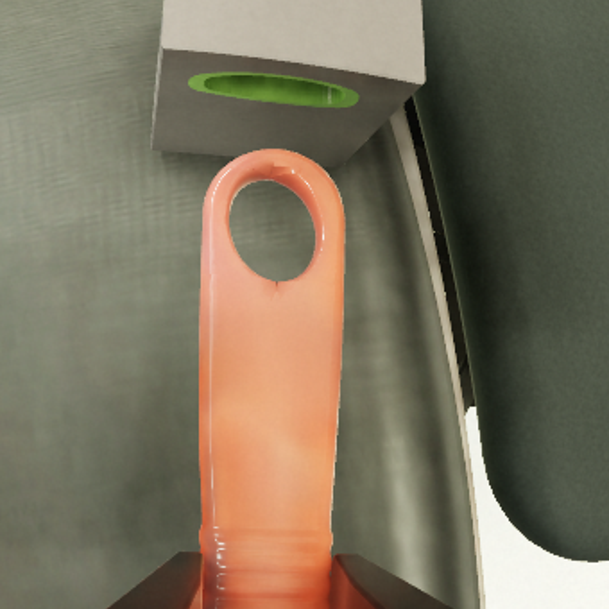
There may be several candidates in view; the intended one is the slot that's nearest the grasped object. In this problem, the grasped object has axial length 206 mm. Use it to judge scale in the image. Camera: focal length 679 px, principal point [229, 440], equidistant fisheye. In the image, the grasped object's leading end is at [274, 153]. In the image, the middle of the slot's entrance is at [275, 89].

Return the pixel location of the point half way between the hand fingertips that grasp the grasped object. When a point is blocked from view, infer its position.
[258, 583]
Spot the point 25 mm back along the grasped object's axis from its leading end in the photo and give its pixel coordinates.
[277, 291]
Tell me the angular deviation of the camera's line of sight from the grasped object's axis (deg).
65°
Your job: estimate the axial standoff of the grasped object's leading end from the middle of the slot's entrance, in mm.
15 mm
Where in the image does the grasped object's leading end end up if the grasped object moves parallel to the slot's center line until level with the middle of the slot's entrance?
[277, 80]
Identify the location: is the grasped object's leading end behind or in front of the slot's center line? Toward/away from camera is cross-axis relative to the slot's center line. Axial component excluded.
In front
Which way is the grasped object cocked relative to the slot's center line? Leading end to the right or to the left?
Left
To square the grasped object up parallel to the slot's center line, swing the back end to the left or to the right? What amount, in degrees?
Left, 3°
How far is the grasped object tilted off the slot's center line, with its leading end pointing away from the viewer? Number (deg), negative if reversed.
+4
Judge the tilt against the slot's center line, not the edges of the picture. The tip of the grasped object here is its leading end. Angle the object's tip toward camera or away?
toward
